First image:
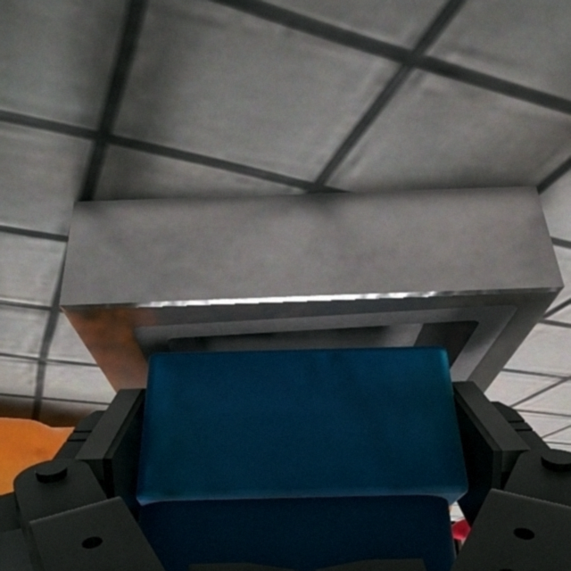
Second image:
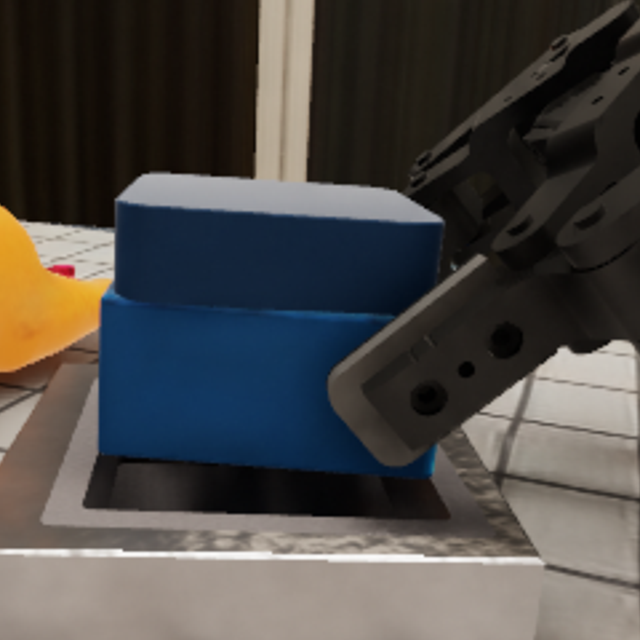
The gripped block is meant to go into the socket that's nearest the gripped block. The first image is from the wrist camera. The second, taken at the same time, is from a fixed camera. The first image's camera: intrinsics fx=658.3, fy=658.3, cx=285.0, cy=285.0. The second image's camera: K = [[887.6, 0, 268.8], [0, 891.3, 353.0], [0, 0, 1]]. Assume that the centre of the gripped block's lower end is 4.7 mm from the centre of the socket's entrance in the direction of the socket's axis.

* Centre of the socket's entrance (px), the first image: (316, 384)
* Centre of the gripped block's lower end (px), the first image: (291, 401)
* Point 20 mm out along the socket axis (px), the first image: (321, 459)
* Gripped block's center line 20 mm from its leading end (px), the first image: (293, 478)
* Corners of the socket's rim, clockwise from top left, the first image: (163, 332), (479, 321), (421, 420), (200, 429)
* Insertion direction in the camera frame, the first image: [-0.04, -0.87, 0.49]
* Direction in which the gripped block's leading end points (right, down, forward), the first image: [-0.02, -0.86, 0.52]
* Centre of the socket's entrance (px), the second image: (259, 442)
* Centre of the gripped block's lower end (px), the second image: (261, 412)
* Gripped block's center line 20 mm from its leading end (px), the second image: (267, 327)
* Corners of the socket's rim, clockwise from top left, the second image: (119, 386), (392, 392), (450, 520), (69, 512)
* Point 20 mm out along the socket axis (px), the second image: (262, 357)
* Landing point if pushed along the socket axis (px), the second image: (261, 431)
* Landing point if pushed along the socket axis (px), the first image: (291, 384)
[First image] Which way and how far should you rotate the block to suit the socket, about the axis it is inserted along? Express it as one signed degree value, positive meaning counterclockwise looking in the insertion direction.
+2°
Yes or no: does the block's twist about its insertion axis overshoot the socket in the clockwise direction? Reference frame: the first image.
Yes
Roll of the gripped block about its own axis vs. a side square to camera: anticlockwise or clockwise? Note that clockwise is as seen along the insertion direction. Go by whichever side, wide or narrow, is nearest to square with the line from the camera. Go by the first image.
Clockwise
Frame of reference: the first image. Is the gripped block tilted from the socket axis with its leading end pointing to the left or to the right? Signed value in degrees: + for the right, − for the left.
1
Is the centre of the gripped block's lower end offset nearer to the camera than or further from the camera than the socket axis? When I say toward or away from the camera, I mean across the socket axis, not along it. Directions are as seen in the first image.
Nearer
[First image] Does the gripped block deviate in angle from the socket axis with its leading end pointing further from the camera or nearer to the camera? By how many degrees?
2° further
